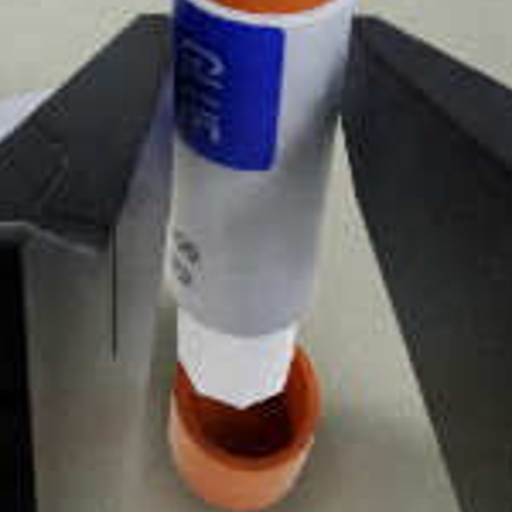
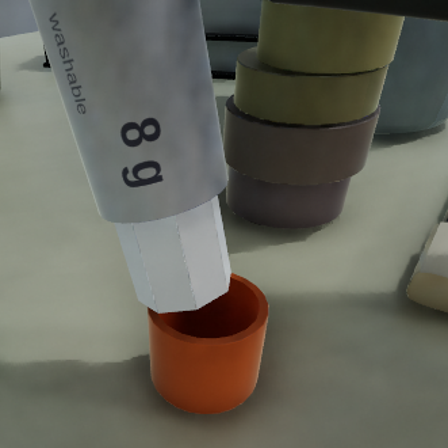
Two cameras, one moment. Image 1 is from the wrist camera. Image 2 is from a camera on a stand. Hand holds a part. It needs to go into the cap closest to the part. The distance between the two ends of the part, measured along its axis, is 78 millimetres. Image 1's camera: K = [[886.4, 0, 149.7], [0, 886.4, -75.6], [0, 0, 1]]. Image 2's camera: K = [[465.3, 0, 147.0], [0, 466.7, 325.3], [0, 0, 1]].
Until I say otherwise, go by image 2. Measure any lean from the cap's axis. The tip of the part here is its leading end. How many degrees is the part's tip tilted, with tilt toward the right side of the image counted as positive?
13.0°

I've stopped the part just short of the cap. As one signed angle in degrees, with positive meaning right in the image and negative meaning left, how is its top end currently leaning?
-13.0°

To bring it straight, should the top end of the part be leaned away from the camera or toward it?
Lean it 6.5 degrees toward the camera.

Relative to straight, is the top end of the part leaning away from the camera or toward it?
It leans 6.5 degrees away from the camera.

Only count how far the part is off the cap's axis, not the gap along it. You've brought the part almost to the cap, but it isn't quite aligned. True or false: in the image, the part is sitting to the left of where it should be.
True

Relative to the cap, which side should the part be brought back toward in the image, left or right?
Right
